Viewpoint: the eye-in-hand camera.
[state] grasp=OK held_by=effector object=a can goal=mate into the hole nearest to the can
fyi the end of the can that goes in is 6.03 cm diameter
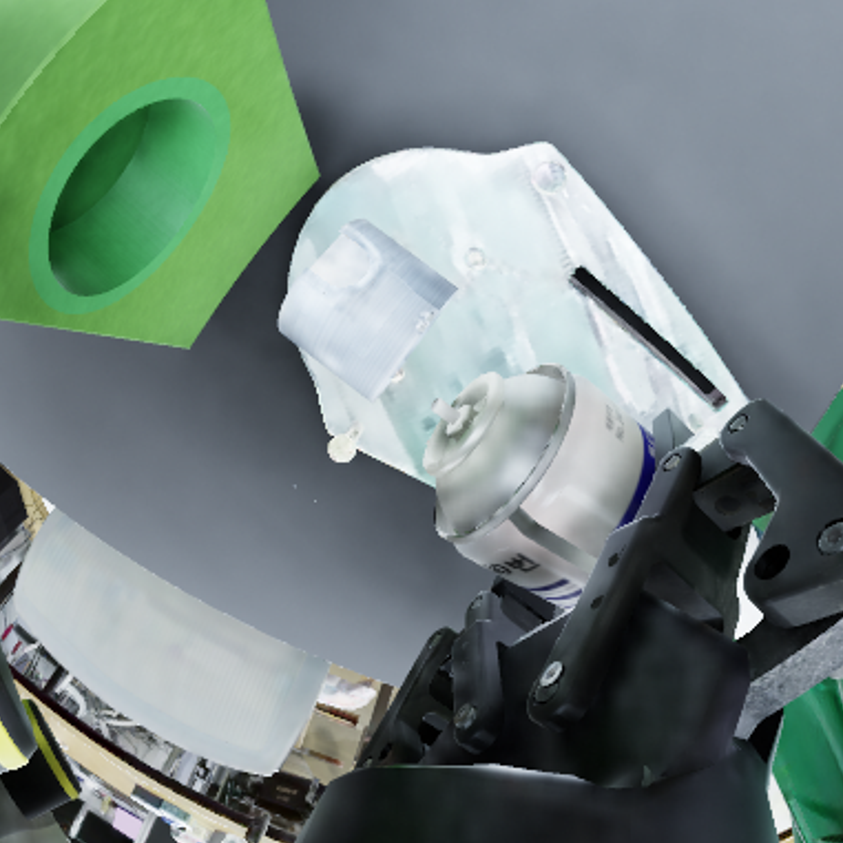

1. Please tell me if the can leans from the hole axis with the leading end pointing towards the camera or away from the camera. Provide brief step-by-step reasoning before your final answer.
If it were straight, the can would be seen about 95° from end-on
It's seen about 102° from end-on
Its back end leans 102 - 95 = 7° away from the camera, so its leading end points towards the camera
So: towards
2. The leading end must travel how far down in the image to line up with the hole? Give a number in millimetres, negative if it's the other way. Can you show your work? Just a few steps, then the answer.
Leading end at (433, 402), hole at (137, 201)
Gap along the axis ≈ 107.6 mm
Pushed straight in, it lands at (150, 181)
Its miss has a component of 23.5 px up in the image
Scale that way ≈ 3.49 px/mm
Offset = 23.5 / 3.49 = 6.7 mm
So: 6.7
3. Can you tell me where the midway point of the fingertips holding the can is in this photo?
(606, 483)
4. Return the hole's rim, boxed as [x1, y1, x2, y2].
[48, 98, 215, 295]
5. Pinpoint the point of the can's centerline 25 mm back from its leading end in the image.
(506, 454)
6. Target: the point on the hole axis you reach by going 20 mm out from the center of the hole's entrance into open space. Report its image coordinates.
(177, 235)
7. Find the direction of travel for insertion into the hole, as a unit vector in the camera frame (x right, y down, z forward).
[-0.77, -0.59, -0.24]
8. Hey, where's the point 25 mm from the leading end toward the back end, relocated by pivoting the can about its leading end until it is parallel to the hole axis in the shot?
(508, 457)
